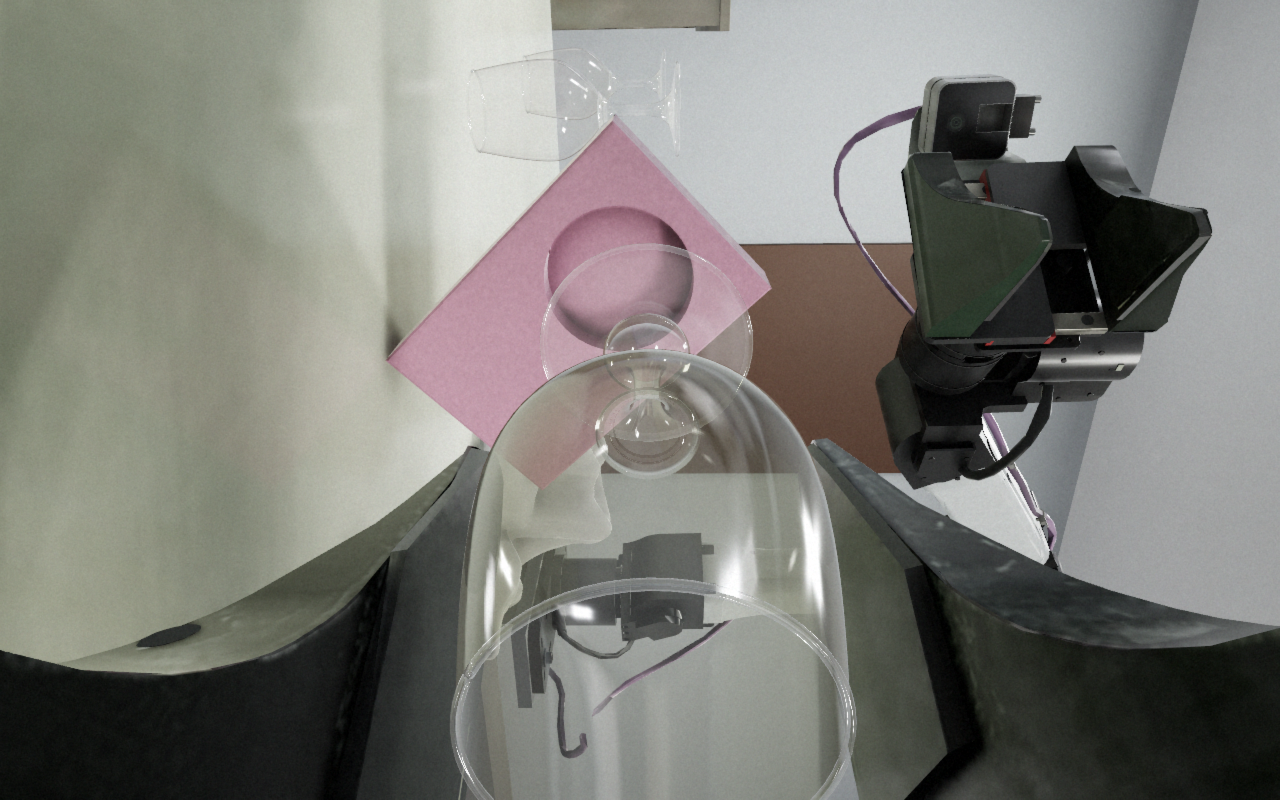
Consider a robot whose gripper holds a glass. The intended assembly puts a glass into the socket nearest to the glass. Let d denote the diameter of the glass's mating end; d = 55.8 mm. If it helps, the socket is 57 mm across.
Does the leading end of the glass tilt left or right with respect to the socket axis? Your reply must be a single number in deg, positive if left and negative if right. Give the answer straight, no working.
1

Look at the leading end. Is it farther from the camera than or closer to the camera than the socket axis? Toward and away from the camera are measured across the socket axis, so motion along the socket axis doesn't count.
closer

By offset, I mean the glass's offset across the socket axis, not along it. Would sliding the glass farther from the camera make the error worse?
No

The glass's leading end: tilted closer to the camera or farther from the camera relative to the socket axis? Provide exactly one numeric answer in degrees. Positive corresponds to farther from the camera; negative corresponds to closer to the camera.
-1

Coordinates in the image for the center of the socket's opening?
[618, 281]

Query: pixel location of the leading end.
[646, 346]

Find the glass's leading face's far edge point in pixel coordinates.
[637, 438]

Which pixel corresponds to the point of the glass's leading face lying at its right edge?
[751, 355]

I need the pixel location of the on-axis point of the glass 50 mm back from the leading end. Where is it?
[647, 439]

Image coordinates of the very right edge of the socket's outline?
[693, 288]

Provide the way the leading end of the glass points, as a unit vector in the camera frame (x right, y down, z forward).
[0.00, -0.45, 0.89]

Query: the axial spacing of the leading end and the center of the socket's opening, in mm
96.7 mm

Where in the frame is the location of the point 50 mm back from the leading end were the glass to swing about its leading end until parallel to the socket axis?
[643, 436]

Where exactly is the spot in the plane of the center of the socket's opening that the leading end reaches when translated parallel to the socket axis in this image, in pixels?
[649, 250]

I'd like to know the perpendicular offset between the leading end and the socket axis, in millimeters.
16.7 mm
